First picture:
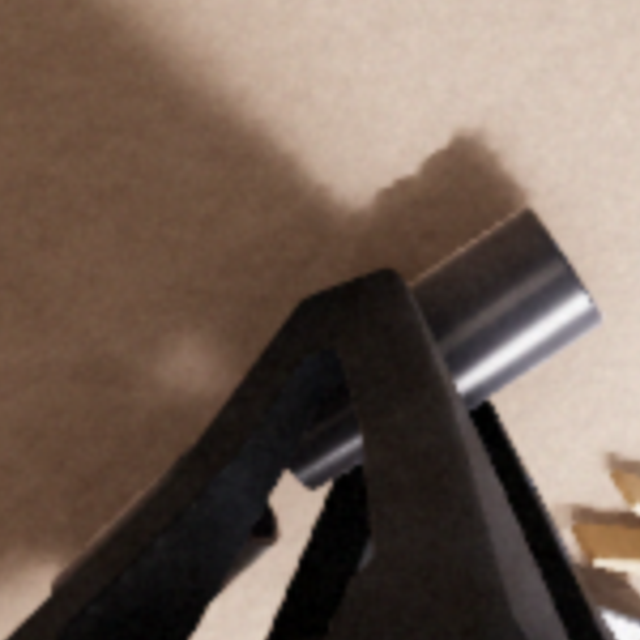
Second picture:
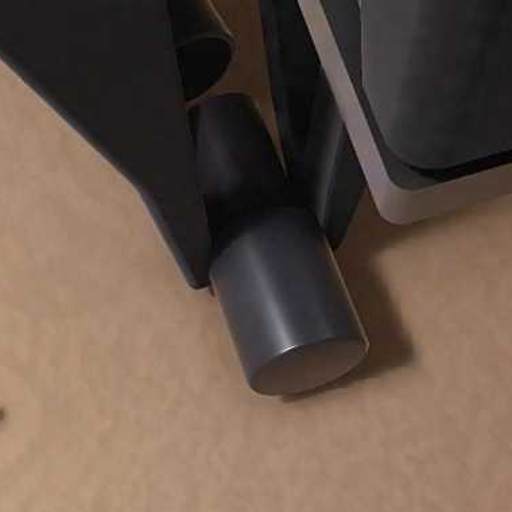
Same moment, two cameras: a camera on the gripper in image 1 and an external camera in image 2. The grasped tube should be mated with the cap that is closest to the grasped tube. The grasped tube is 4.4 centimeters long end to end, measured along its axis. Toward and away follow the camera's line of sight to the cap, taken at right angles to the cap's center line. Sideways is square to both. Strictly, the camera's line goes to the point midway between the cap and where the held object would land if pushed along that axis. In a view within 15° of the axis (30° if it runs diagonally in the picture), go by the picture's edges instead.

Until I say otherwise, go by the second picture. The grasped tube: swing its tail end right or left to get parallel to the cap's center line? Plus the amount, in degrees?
9° right
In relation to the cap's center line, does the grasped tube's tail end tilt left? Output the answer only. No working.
yes
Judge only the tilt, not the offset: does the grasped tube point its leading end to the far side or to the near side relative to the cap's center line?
far side
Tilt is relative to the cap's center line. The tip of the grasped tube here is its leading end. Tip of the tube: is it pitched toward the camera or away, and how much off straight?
Away, 5°
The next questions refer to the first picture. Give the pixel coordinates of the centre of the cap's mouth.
(233, 493)
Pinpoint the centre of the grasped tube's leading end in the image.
(288, 446)
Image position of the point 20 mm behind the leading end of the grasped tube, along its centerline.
(414, 363)
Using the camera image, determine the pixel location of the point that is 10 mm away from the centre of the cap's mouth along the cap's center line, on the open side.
(285, 446)
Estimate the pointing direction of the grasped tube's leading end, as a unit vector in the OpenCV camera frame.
[-0.80, 0.53, 0.29]
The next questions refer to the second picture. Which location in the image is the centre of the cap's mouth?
(187, 73)
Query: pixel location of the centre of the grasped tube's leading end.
(216, 121)
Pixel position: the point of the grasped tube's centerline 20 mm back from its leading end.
(256, 229)
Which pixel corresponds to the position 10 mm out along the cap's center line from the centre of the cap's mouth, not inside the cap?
(216, 121)
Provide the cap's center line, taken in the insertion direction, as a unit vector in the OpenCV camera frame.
[-0.40, -0.84, 0.36]
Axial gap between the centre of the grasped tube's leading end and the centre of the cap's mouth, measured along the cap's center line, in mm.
10 mm
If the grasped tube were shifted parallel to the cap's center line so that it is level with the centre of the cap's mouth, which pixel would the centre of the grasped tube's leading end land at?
(186, 72)
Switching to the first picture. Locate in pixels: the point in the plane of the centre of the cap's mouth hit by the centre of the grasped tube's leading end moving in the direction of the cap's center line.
(235, 496)
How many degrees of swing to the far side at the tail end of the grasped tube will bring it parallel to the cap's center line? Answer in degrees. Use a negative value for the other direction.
-4
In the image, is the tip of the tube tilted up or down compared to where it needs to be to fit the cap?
up
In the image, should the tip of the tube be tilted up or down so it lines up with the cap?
down
